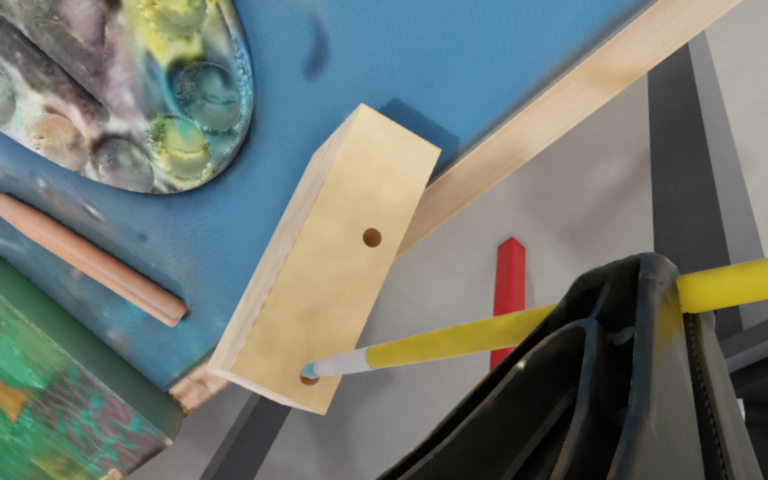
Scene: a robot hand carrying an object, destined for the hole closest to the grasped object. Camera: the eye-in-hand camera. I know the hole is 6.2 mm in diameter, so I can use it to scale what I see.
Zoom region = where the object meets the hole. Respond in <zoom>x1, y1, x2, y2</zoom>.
<zoom>250, 320, 370, 440</zoom>
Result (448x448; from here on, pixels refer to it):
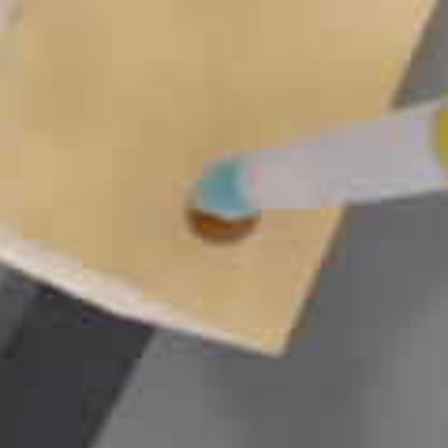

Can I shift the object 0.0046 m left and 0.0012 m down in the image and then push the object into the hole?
No. That move goes the wrong way. Tilt the object's back end 8° left and 5° down in the image, pivoting on its leading end. Shift the object 0.0046 m right and 0.0012 m down in the image. Then guide it straight in.
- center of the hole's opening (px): (223, 205)
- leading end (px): (200, 192)
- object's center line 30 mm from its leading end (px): (372, 158)
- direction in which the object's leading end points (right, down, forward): [-0.46, 0.23, 0.86]
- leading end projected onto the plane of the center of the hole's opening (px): (166, 191)
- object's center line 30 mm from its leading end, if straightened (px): (313, 199)
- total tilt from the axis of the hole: 9°
